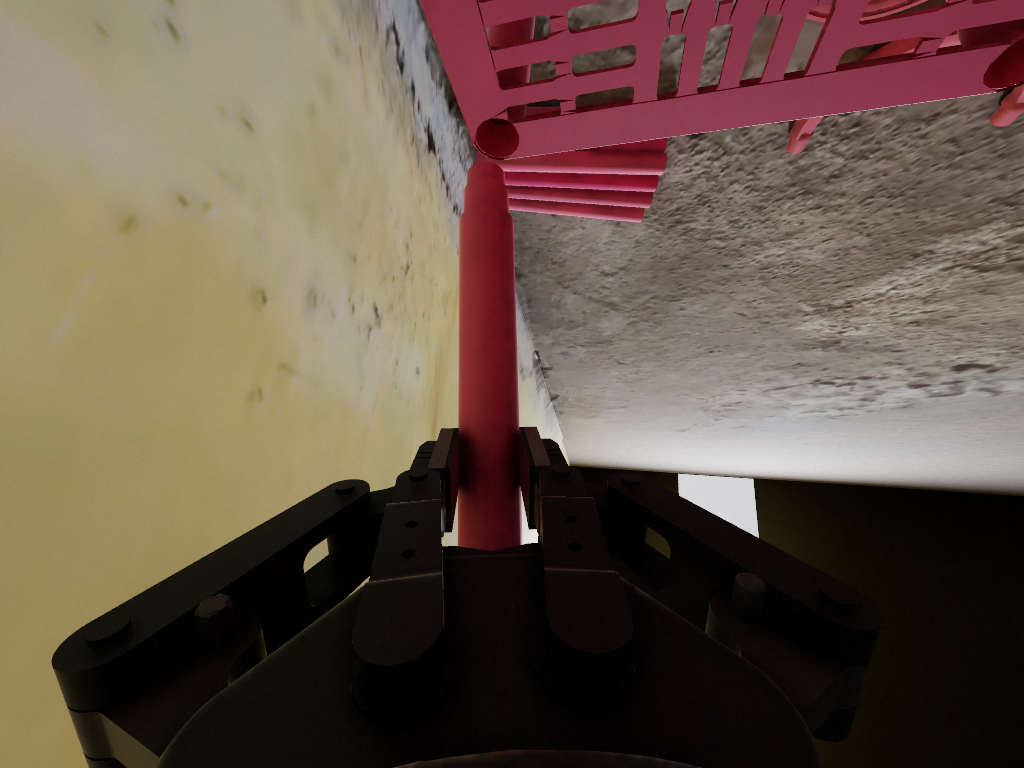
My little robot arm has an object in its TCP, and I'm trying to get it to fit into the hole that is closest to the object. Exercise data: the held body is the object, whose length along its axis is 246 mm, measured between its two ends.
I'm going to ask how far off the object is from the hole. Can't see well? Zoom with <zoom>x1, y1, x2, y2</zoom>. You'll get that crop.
<zoom>340, 80, 570, 310</zoom>
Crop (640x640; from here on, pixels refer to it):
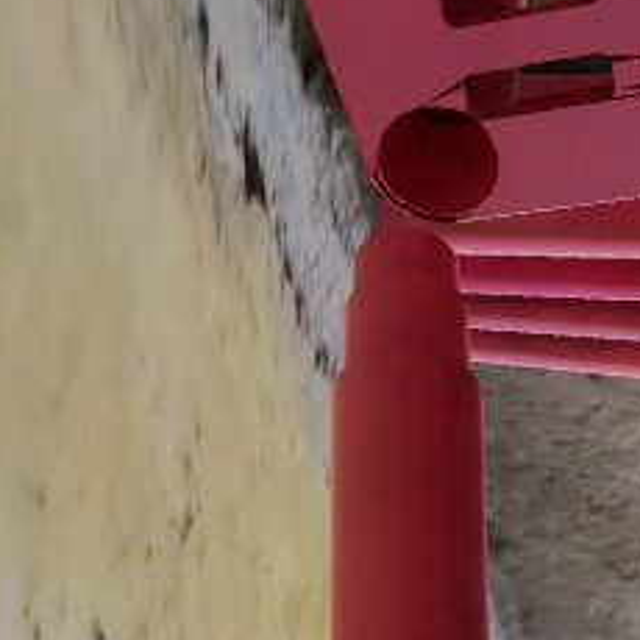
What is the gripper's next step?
Swing the object's back end 7 degrees left and 4 degrees toward the camera, pivoting on its leading end. Move the object 3.2 mm right. Then slide it straight in.
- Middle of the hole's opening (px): x=438, y=162
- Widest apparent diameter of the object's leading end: 107 px
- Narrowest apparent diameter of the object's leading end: 77 px
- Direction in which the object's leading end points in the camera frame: [-0.02, -0.98, 0.22]
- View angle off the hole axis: 41 degrees
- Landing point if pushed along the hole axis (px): x=420, y=162
